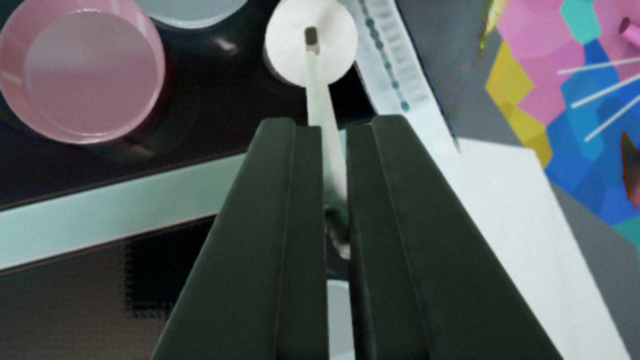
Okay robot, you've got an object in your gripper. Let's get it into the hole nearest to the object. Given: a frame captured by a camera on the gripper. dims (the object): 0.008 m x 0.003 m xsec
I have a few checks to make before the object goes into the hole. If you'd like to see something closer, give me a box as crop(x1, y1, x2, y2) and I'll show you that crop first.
crop(270, 0, 370, 100)
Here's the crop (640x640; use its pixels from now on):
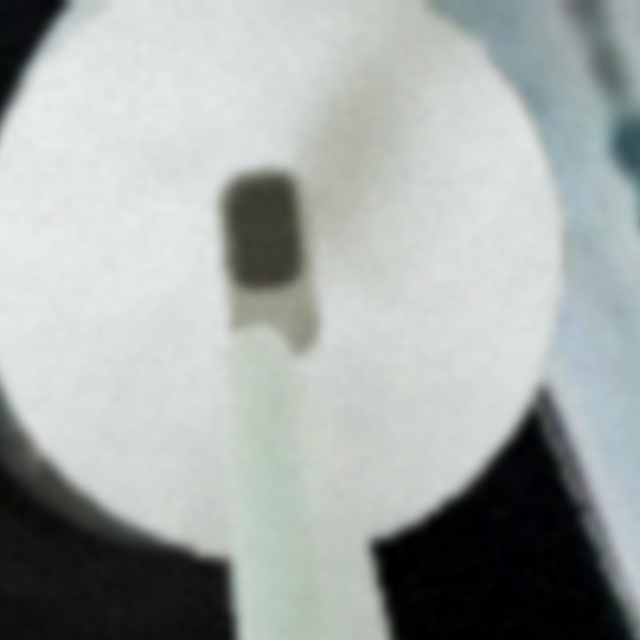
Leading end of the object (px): x=286, y=410
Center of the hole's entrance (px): x=269, y=266
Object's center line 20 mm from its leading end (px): x=299, y=500
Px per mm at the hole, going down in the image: 20.6
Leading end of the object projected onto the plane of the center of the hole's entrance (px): x=273, y=335
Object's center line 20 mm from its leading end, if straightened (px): x=299, y=490

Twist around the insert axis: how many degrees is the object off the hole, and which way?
24°, counterclockwise

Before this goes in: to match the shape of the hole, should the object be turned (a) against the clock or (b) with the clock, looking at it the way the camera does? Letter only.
b

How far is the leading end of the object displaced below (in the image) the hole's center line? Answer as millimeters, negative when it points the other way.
3.4

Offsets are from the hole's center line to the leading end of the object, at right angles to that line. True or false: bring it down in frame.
False

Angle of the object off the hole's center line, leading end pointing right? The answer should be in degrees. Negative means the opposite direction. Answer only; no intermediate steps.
0

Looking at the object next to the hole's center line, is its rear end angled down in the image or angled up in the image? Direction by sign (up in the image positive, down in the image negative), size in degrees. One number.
-1
